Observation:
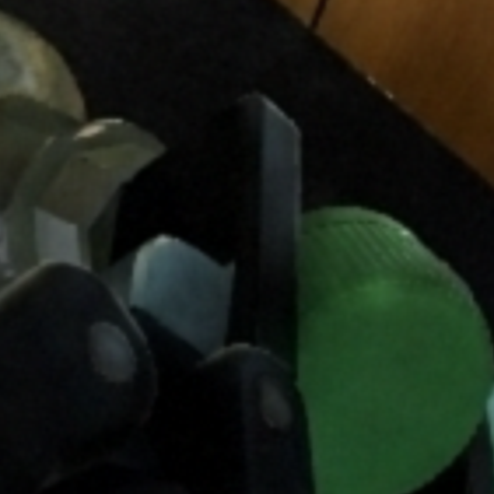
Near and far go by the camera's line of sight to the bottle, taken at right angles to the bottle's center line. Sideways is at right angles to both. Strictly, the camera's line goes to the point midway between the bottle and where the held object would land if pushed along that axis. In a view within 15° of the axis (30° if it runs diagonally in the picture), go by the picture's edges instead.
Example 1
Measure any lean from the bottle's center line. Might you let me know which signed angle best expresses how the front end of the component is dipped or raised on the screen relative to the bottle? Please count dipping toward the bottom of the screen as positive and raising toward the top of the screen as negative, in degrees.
-16°
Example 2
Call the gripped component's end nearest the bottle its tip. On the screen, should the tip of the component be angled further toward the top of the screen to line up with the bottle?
No
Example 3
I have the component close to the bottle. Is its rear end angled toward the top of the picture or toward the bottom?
Bottom
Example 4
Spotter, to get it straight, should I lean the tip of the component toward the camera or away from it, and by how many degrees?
Toward the camera, 8°
